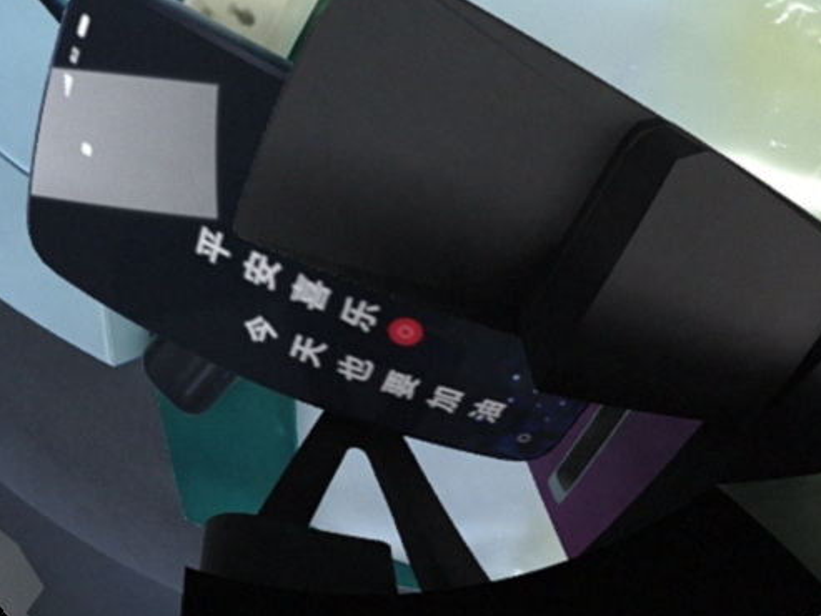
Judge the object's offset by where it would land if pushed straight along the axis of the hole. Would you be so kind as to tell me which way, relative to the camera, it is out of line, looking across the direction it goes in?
Toward the camera
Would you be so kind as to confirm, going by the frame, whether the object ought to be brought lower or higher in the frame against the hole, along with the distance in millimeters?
Lower, 8.7 mm
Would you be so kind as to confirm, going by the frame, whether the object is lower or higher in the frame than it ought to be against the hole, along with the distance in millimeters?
Higher, 8.7 mm
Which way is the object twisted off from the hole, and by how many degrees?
Clockwise, 4°
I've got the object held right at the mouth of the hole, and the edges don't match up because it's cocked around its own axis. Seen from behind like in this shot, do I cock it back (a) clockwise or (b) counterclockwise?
b
